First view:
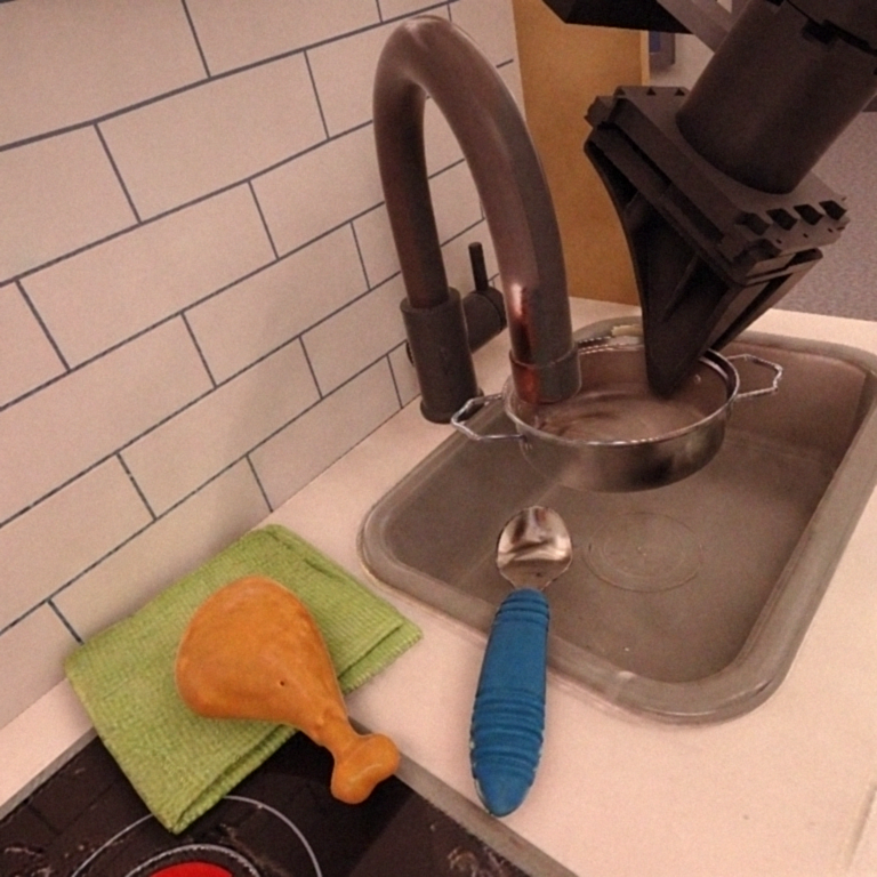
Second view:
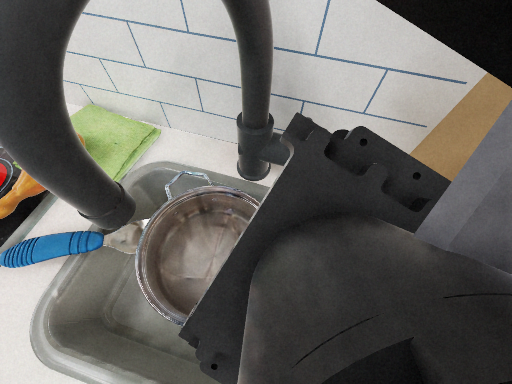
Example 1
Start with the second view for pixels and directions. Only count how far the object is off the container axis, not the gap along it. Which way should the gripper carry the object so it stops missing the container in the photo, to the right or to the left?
It should carry it to the right.
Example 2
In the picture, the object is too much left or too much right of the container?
Too much left
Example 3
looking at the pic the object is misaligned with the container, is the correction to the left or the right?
to the right
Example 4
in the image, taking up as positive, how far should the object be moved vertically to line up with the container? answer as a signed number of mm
-8.1 mm
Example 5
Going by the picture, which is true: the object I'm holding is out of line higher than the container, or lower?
higher
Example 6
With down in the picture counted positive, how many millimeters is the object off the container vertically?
-8.1 mm
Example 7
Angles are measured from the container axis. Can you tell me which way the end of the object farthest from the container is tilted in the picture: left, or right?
Right
